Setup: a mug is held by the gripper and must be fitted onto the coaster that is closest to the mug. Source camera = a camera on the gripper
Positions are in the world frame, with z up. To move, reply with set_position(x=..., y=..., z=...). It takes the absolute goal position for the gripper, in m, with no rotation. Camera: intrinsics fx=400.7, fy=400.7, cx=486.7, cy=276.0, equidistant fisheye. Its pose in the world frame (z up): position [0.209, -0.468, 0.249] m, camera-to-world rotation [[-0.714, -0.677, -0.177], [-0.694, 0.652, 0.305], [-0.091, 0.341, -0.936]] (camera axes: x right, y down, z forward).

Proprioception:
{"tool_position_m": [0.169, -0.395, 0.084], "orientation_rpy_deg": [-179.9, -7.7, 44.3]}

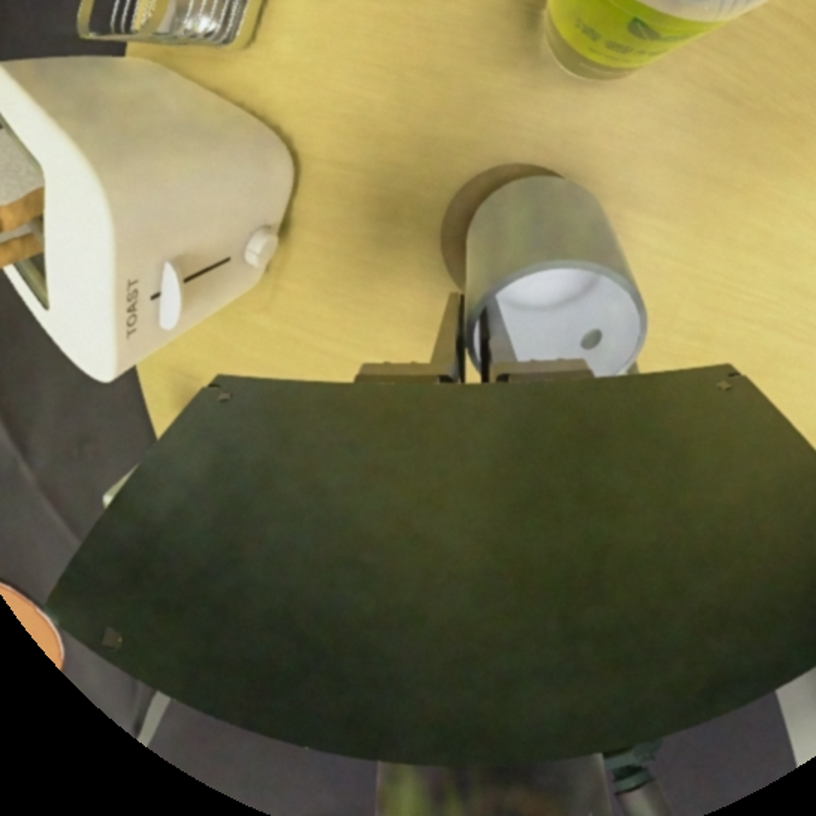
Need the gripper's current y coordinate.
-0.395

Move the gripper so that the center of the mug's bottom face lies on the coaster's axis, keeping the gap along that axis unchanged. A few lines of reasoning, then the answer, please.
Now at [0.169, -0.395, 0.084]
Move by [0.008, 0.011, 0.000]
x: 0.169 + 0.008 = 0.177
y: -0.395 + 0.011 = -0.384
z: 0.084 + 0.000 = 0.084
Answer: set_position(x=0.177, y=-0.384, z=0.084)
